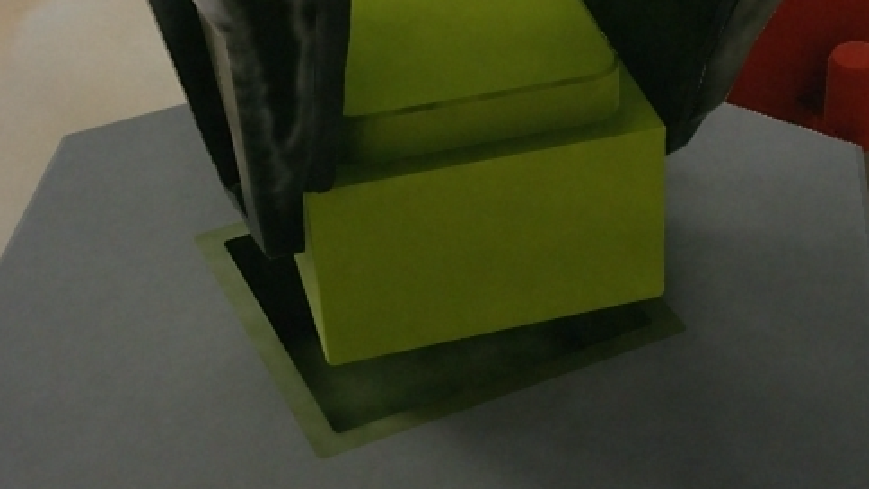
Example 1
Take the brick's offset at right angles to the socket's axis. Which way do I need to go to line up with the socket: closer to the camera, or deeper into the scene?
Closer to the camera.
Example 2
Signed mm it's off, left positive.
-3 mm
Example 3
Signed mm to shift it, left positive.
3 mm
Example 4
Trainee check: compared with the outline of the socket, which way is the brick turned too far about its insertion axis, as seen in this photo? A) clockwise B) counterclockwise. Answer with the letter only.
A
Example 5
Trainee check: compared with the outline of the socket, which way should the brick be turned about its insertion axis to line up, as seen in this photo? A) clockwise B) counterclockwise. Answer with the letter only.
B
